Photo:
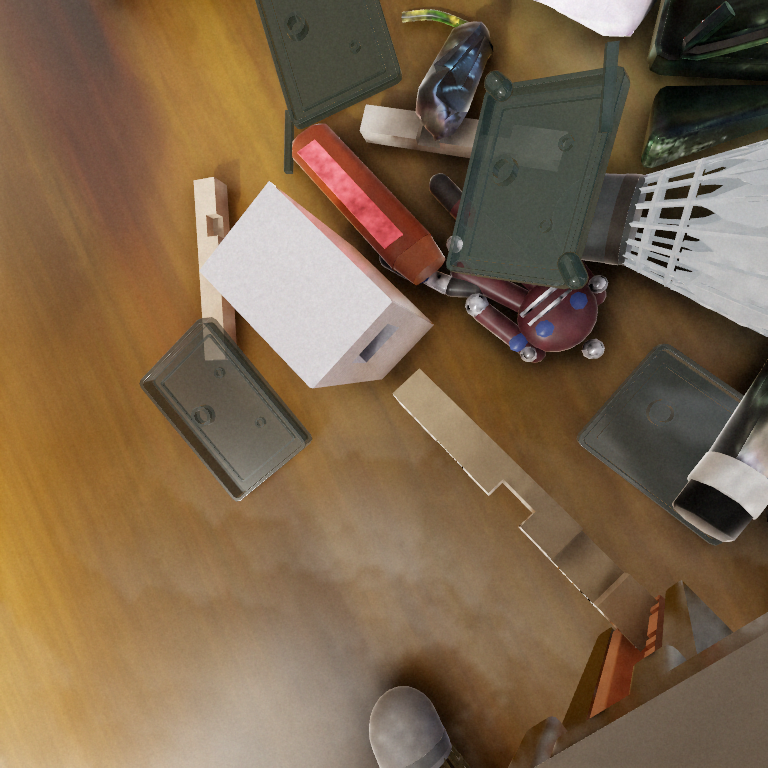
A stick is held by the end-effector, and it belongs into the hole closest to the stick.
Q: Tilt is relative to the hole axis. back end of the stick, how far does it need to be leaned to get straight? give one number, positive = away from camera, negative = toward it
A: +13°

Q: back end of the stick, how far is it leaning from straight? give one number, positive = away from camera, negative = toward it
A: -13°

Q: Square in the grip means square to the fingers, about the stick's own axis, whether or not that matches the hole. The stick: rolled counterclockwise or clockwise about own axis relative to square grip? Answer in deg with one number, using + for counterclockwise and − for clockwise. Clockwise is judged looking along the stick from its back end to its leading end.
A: -25

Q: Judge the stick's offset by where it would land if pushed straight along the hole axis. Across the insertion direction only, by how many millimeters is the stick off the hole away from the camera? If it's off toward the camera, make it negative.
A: -6.1 mm

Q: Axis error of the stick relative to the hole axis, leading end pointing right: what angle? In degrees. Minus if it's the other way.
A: 0

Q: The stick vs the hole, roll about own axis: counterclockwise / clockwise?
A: clockwise

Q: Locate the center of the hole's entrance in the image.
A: [376, 344]

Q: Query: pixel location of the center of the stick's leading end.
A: [408, 386]

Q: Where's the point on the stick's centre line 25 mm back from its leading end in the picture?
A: [479, 457]

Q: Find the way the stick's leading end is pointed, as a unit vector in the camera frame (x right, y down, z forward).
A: [-0.65, -0.67, 0.36]

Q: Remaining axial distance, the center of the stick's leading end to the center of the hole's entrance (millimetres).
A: 15.1 mm

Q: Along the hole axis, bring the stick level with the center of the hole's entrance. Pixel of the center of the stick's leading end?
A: [368, 345]

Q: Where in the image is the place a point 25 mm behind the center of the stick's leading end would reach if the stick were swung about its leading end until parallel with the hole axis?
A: [479, 457]
